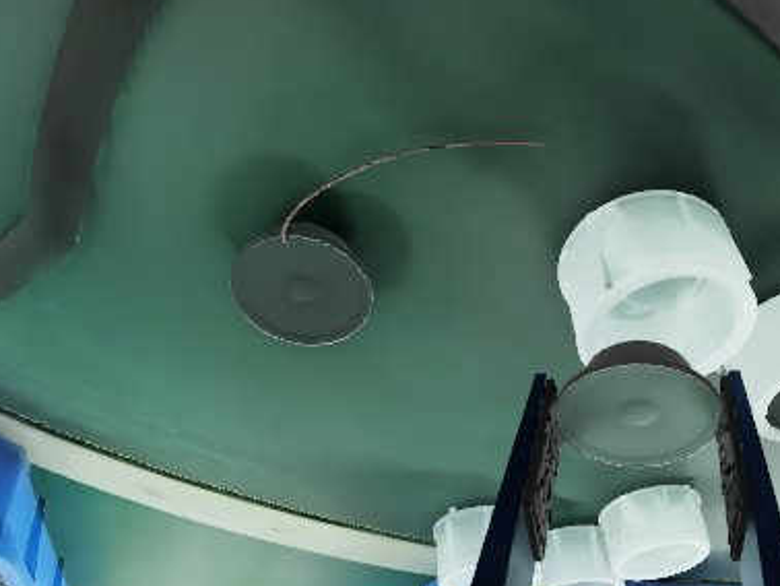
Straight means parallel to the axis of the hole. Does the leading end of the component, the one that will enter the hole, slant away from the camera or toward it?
away
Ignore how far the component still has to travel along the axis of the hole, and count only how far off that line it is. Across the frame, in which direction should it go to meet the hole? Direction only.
right
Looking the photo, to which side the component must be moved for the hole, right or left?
Right
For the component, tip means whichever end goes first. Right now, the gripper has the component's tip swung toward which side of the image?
Right
